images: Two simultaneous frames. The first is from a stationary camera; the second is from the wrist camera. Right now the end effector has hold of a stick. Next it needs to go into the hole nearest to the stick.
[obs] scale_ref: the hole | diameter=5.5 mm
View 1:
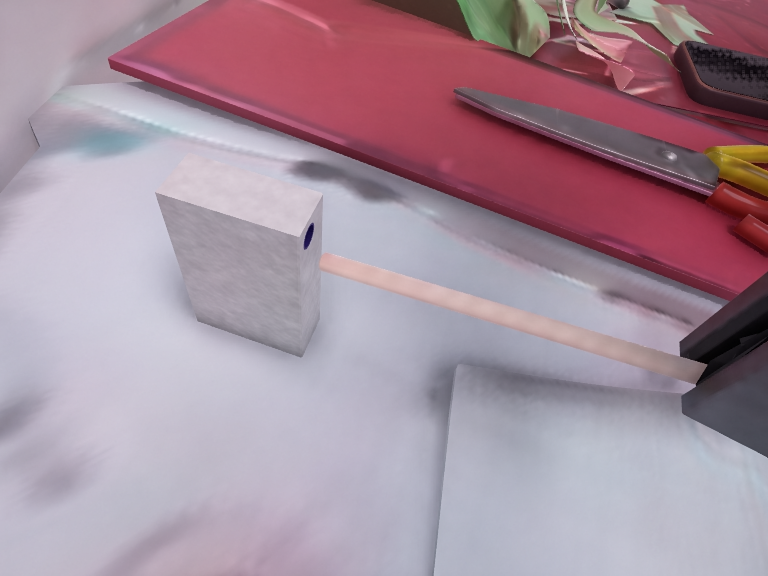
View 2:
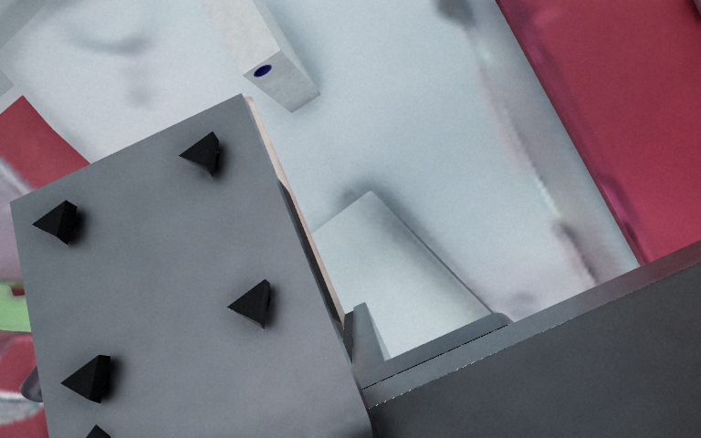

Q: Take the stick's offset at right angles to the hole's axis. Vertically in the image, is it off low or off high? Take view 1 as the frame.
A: Low
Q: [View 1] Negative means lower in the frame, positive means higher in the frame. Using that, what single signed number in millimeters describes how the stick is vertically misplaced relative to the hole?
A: -4.4 mm
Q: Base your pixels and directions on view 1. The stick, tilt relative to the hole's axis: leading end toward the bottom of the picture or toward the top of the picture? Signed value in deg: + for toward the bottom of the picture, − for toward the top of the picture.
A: 1
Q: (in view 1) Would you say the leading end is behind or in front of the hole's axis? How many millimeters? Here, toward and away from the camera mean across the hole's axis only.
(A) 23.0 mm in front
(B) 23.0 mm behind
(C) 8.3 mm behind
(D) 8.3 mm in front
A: D
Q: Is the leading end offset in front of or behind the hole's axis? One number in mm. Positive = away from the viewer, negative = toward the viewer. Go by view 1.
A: -8.3
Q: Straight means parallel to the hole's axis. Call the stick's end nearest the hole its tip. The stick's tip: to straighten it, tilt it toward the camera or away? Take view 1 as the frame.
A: Toward, by 8°.
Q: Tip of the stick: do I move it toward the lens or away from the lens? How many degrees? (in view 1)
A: Toward the lens, 8°
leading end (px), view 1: (322, 261)
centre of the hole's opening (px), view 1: (308, 236)
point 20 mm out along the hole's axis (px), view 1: (390, 261)
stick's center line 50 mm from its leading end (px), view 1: (555, 330)
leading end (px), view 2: (245, 99)
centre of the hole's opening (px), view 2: (262, 70)
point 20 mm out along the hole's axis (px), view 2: (292, 122)
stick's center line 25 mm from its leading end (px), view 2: (274, 167)
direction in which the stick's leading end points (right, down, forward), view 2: [-0.40, -0.89, 0.21]
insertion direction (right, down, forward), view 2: [-0.49, -0.86, 0.10]
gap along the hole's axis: 6.5 mm
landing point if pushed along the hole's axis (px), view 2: (236, 82)
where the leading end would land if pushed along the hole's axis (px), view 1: (294, 252)
